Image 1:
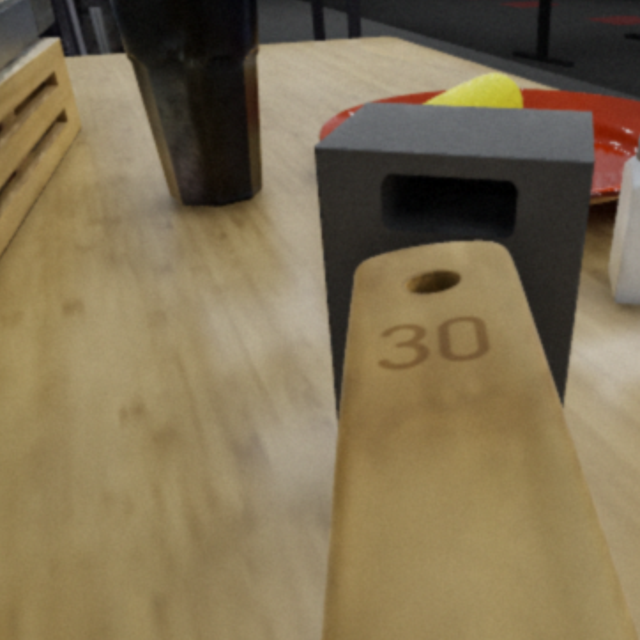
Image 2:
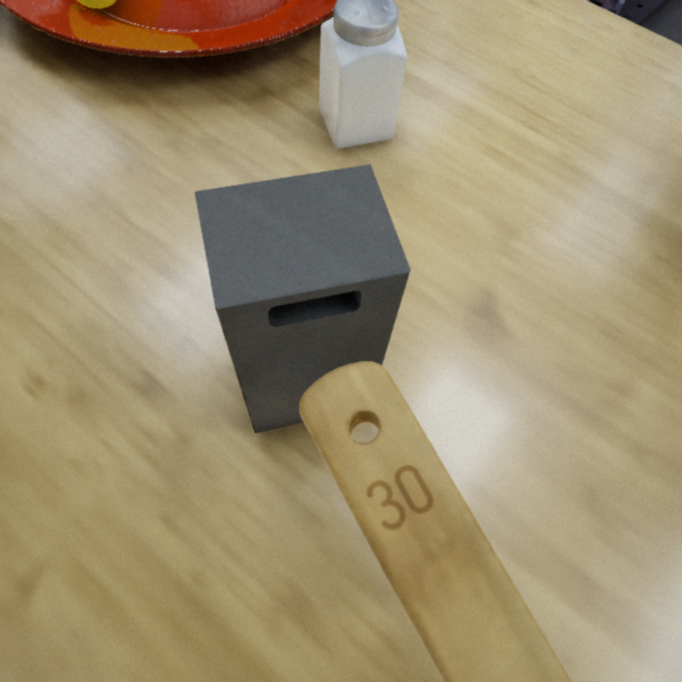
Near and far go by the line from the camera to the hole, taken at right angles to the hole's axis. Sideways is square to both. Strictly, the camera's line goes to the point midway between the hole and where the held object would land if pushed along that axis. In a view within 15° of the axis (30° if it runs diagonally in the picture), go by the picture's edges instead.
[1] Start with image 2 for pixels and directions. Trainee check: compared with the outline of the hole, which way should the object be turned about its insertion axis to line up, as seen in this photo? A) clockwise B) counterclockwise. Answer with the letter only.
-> A
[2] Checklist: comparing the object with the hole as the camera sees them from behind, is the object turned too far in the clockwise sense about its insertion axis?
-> No
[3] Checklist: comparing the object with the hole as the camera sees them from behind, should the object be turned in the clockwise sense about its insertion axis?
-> Yes
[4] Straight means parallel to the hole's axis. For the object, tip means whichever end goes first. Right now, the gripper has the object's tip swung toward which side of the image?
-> Left
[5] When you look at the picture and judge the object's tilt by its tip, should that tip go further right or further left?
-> The tip should go further right.
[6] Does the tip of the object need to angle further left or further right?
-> Further right
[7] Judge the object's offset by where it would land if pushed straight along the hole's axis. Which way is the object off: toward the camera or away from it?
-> Away from the camera, 4 mm.
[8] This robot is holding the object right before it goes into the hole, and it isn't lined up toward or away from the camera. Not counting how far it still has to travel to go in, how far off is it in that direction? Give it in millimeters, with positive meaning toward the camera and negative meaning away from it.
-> -4 mm
